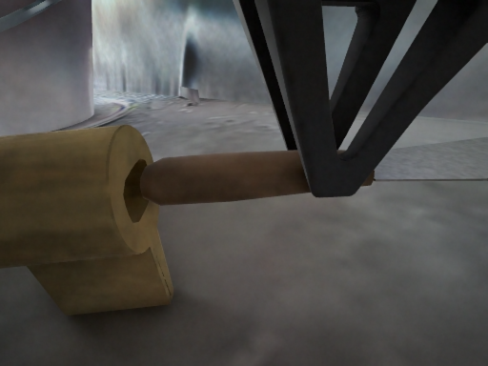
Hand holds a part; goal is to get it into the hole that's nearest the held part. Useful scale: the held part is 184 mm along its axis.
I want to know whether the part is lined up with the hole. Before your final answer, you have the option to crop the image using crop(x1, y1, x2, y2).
crop(100, 30, 390, 320)
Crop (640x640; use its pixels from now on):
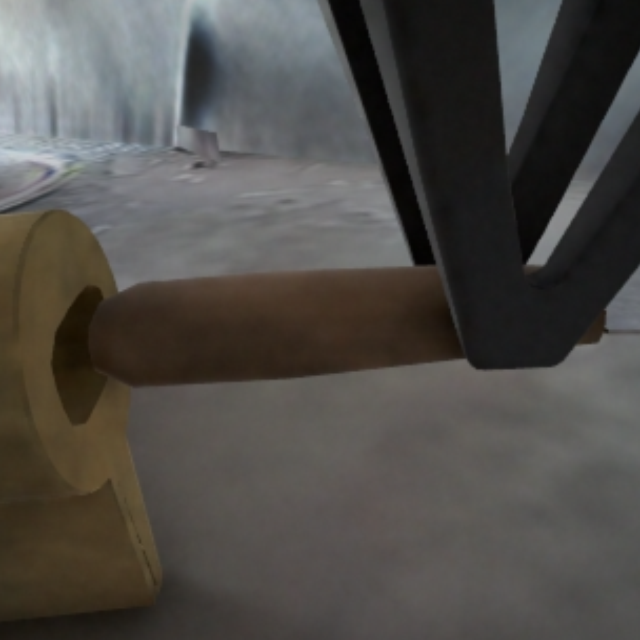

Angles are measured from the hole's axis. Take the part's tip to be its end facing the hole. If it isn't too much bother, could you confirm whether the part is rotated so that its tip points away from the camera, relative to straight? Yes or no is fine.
No

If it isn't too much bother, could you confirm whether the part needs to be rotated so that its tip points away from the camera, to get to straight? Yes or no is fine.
Yes

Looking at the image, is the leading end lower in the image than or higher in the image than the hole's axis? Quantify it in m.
Higher, 0.002 m

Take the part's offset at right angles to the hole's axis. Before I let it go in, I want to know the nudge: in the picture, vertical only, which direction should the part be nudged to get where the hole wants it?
Down

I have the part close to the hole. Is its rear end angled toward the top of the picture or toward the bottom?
Bottom

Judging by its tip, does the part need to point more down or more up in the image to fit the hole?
down

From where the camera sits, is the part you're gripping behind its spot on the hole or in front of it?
Behind

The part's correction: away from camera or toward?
Toward the camera.
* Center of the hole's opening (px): [87, 350]
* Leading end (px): [99, 334]
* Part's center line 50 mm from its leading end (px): [408, 313]
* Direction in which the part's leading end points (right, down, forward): [-0.99, 0.07, -0.11]
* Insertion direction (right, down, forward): [-0.99, 0.10, -0.02]
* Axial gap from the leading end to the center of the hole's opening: 0.002 m
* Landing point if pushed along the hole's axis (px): [89, 335]
